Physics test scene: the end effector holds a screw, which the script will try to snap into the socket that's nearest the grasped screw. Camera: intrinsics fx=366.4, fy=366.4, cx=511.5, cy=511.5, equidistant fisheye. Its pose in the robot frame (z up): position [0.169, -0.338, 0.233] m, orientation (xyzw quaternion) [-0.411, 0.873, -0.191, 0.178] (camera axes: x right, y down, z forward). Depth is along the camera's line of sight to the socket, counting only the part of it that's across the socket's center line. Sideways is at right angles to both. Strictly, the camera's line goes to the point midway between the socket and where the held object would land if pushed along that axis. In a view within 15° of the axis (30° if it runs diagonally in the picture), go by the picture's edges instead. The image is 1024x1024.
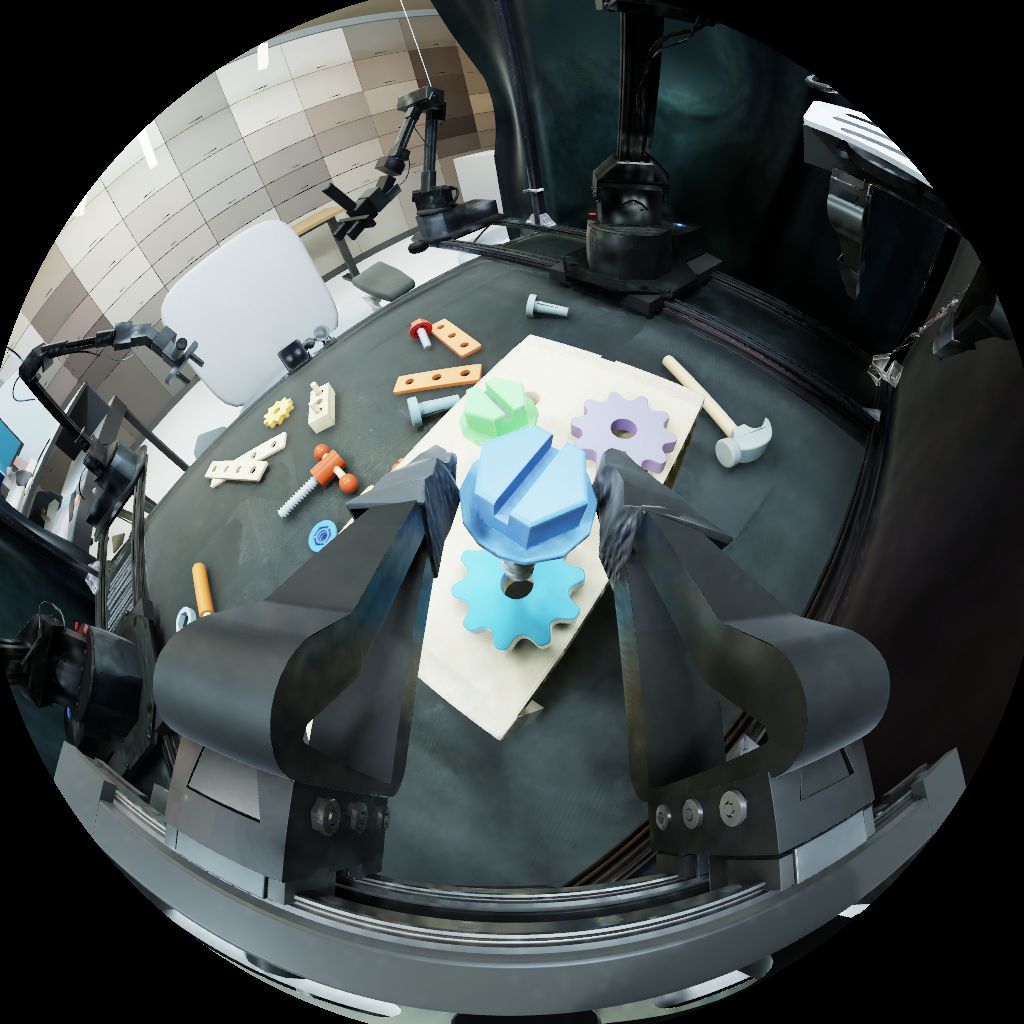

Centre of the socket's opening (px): x=516, y=583
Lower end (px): x=518, y=567
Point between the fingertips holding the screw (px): x=528, y=461
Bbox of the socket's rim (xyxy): [500, 567, 533, 599]
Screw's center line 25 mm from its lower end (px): x=523, y=538
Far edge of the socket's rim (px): x=510, y=568
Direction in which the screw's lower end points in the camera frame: [-0.05, 0.49, 0.87]
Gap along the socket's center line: 14.3 mm
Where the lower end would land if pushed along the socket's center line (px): x=523, y=580
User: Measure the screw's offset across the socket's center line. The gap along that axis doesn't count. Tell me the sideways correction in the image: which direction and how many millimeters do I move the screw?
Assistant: Left, 2.9 mm
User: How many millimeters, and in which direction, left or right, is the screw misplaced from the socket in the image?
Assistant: 2.9 mm, right
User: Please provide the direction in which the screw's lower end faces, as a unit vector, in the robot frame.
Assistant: [0.12, 0.16, -0.98]
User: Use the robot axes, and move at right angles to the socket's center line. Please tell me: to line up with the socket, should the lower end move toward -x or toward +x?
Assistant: +x
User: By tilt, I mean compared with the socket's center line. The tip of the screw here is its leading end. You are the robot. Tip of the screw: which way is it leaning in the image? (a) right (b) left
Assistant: b
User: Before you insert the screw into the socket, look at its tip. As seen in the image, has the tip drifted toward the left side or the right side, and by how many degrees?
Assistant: The left side, 10.7 degrees
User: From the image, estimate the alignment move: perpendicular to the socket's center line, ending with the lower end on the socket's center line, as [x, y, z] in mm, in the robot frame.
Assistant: [0.8, 2.8, 0.0]
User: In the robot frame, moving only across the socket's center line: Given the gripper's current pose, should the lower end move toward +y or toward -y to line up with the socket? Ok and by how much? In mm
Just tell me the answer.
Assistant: +y, 2.8 mm
